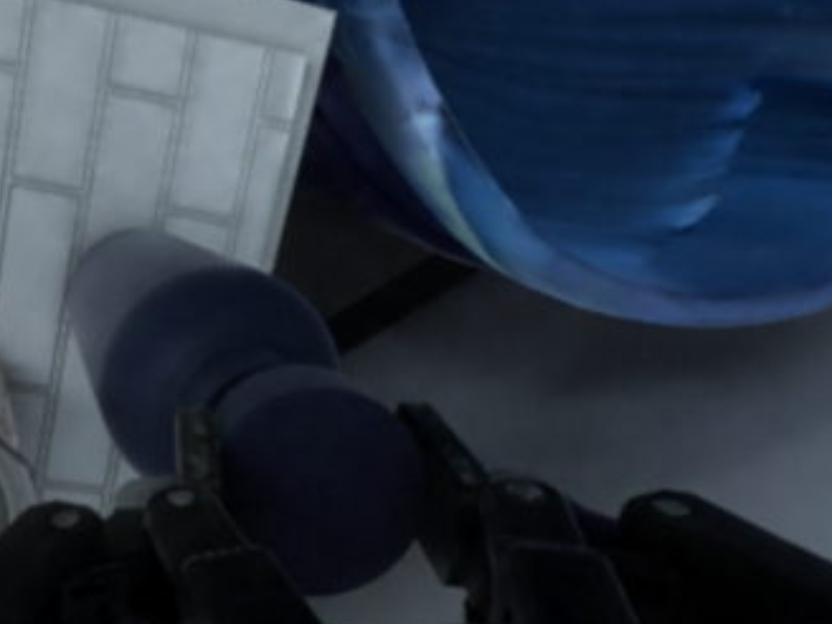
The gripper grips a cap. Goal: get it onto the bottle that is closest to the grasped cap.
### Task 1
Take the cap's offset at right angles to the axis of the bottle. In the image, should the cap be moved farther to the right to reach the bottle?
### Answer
No
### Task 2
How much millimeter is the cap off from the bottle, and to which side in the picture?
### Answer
1.5 mm to the right
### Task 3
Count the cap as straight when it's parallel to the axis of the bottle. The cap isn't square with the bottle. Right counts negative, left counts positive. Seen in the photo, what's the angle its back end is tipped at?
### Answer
10°
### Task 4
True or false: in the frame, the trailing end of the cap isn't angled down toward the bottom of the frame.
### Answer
True
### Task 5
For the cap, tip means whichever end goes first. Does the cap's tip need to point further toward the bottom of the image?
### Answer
No
